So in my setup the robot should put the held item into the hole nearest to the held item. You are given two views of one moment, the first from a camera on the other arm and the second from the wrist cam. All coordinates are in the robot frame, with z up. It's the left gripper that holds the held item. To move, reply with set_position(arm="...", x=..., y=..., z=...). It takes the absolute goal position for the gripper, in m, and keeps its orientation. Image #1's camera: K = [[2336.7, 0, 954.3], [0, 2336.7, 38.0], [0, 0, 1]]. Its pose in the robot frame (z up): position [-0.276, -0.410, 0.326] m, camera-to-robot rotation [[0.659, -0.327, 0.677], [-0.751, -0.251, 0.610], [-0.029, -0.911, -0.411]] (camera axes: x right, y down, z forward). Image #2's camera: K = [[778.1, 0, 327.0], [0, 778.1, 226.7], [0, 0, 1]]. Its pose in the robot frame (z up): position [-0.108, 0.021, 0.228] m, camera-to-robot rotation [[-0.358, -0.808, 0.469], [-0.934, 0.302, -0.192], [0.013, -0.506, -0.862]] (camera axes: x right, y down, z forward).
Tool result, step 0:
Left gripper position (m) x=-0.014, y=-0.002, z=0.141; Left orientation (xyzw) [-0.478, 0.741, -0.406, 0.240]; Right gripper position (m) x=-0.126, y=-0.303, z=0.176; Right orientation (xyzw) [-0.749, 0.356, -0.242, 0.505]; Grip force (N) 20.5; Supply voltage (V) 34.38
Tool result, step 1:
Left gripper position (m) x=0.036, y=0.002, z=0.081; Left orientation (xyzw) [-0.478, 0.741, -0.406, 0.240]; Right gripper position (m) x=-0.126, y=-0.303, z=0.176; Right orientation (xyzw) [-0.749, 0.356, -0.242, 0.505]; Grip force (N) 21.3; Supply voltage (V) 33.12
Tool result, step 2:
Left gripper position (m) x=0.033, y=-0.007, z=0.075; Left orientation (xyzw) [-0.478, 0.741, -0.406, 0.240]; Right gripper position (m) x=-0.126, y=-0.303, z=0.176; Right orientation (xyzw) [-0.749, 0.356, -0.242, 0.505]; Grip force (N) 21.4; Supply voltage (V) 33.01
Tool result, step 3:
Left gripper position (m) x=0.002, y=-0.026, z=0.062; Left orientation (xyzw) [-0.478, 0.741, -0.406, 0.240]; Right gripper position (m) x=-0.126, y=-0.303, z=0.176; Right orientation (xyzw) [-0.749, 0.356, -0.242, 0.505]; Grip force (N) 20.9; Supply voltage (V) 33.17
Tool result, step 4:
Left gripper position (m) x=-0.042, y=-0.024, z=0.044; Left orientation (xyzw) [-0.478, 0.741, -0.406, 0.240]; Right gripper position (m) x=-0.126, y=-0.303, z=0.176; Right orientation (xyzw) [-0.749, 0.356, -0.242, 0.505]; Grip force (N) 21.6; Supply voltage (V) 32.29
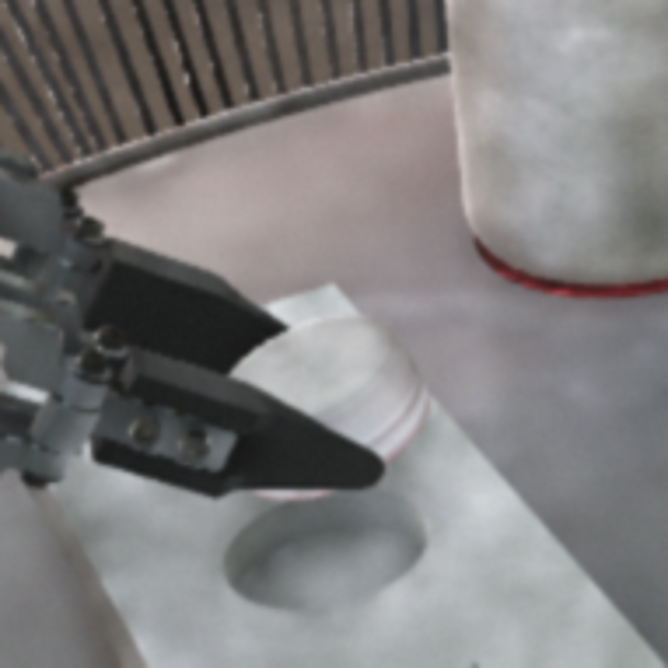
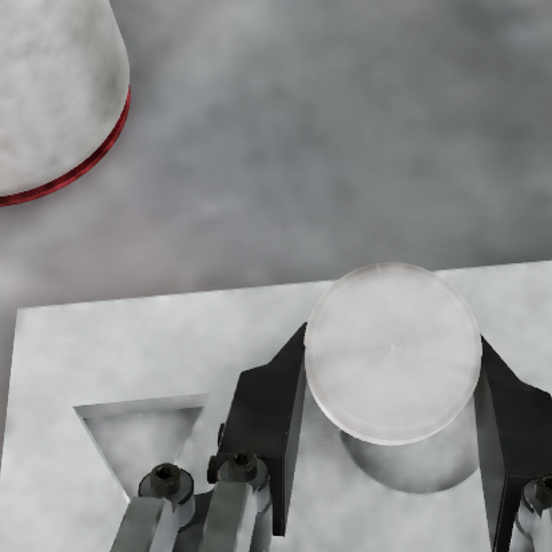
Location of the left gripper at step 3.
x=0.002, y=-0.026, z=0.062
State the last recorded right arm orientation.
[-0.749, 0.356, -0.242, 0.505]
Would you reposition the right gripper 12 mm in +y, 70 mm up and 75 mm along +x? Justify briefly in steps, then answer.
Now at x=-0.126, y=-0.303, z=0.176
Move by x=0.075, y=0.012, z=0.070
x: -0.126 + 0.075 = -0.051
y: -0.303 + 0.012 = -0.291
z: 0.176 + 0.070 = 0.246
Answer: set_position(arm="right", x=-0.051, y=-0.291, z=0.246)
